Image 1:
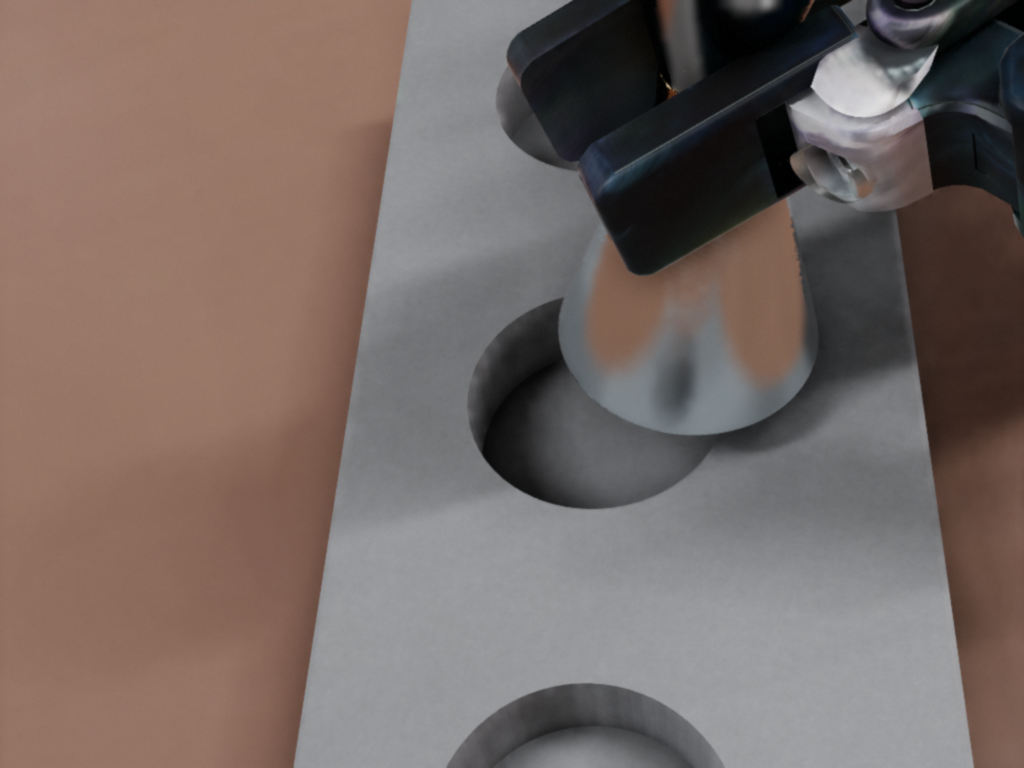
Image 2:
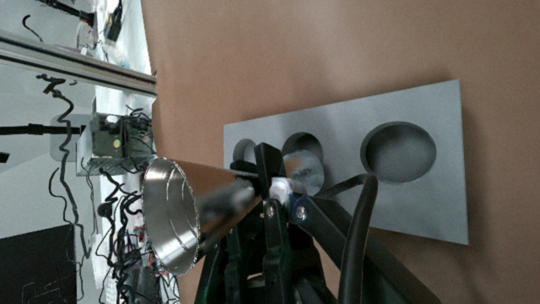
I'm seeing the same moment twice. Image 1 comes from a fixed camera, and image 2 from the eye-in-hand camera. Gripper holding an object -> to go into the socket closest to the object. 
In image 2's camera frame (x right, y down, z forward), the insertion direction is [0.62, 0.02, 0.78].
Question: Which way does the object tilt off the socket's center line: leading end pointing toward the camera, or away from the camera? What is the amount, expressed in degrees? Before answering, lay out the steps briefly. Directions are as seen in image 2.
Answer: Leading end at (300, 173)
50 mm back along its center line: (266, 184)
If it were straight, that would be at (264, 178)
The difference has a component of 1.3 px toward the camera
At about 1.11 px/mm, that's 1.3 / 1.11 = 1.2 mm
Its tail end leans asin(1.2 / 50) = 1° that way, so its leading end points away from the camera
So: 1° away

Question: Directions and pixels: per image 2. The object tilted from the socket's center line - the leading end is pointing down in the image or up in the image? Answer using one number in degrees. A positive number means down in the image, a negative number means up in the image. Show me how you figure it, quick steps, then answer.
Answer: Leading end at (300, 173)
50 mm back along its center line: (266, 184)
If it were straight, that would be at (264, 178)
The difference has a component of 5.8 px down in the image
At about 1.47 px/mm, that's 5.8 / 1.47 = 3.9 mm
Its tail end leans asin(3.9 / 50) = 4° that way, so its leading end points up in the image
So: -4

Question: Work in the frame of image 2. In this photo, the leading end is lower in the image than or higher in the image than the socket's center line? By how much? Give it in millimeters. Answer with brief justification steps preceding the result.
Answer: Leading end at (300, 173), socket at (300, 155)
Gap along the axis ≈ 11.0 mm
Pushed straight in, it lands at (306, 172)
Its miss has a component of 17.3 px down in the image
Scale that way ≈ 1.05 px/mm
Offset = 17.3 / 1.05 = 16.5 mm
So: 16.5 mm lower

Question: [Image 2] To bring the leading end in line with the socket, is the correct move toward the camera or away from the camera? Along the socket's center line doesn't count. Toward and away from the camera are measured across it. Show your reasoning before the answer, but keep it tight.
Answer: Image 2: leading end at (300, 173), socket at (300, 155)
Image 1: leading end at (687, 328), socket at (595, 394)
Let g be the gap along the axis, d the offset away from image 2's camera, and s the offset downward in image 2
s ≈ 16.4 mm
In image 2 it looks -0.1 mm out along the axis: 0.49 g + 0.87 d - 0.08 s = -0.1
In image 1 it looks 9.3 mm out along the axis: 0.56 g - 0.83 d - 0.06 s = 9.3
Solving: g = 11.1 mm, d = -4.9 mm
So: away

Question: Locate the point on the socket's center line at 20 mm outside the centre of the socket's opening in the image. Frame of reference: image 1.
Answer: (587, 326)

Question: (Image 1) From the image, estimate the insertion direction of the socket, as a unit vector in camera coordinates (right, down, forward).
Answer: [0.12, 0.56, 0.82]

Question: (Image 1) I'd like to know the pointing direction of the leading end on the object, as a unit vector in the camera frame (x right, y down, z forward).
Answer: [0.04, 0.58, 0.81]

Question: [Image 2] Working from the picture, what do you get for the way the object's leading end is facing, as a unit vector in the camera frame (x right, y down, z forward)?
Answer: [0.60, -0.05, 0.80]

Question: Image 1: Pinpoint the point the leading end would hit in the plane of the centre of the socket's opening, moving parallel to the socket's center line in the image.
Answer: (687, 365)
